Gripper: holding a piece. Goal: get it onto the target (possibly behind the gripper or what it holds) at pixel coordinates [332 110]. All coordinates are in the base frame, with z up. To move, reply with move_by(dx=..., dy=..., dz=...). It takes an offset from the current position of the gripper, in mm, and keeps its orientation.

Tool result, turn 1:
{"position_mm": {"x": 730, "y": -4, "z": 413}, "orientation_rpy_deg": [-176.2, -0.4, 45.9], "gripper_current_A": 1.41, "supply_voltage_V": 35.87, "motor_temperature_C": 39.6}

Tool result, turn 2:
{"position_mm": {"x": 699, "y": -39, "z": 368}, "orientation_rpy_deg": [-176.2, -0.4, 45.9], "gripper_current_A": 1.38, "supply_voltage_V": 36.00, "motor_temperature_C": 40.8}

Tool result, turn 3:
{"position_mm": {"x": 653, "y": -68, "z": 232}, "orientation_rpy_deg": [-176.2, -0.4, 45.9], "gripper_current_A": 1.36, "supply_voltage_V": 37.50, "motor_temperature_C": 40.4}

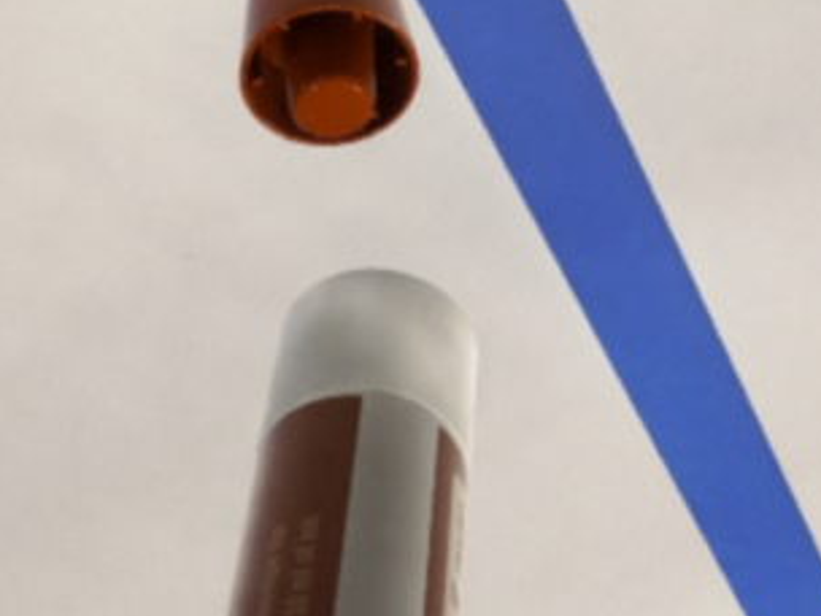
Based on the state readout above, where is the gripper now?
{"x": 653, "y": -68, "z": 232}
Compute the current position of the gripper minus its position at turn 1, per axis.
{"x": -77, "y": -64, "z": -181}
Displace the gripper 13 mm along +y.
move_by(dx=0, dy=13, dz=0)
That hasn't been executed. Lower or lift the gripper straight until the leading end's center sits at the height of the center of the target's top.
move_by(dx=0, dy=0, dz=-36)
